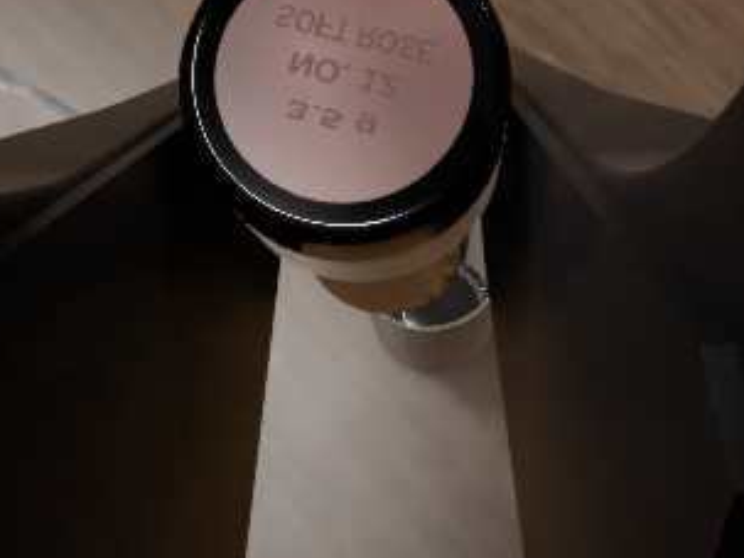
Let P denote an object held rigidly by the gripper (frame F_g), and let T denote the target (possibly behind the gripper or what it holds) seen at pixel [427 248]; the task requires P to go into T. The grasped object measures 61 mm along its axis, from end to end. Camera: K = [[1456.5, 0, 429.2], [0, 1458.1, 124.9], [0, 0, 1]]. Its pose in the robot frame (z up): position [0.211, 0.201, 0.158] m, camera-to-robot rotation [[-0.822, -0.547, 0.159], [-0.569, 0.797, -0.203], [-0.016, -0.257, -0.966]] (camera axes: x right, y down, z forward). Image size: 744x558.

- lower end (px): (386, 230)
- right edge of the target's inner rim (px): (505, 248)
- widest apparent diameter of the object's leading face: 166 px
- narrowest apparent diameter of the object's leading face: 164 px
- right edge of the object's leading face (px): (469, 230)
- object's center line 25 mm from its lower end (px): (374, 186)
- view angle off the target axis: 10°
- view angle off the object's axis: 8°
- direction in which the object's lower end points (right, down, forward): [0.01, 0.21, 0.98]
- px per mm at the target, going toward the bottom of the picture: 8.6
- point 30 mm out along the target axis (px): (422, 193)

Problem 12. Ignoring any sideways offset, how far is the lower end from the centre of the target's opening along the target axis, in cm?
Hard to tell when looking along the axis: about 1.90 to 3.70 cm. A side view would settle it.
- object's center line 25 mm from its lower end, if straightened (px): (372, 171)
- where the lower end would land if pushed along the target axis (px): (397, 278)
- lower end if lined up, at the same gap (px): (422, 195)

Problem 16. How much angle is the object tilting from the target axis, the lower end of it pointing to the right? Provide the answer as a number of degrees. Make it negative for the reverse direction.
0

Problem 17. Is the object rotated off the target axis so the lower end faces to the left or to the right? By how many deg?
0°

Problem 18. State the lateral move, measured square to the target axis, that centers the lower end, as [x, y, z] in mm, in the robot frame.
[-0.9, -4.8, 0.0]

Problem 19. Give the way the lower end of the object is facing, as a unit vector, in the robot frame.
[0.03, -0.03, -1.00]

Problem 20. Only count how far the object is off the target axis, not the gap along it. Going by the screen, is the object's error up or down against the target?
The error is down on the screen.

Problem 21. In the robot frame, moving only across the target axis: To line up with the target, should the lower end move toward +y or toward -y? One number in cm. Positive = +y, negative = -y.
-0.48

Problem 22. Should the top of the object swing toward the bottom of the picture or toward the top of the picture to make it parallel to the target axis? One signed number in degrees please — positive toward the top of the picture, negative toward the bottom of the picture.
3
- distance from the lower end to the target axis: 0.49 cm
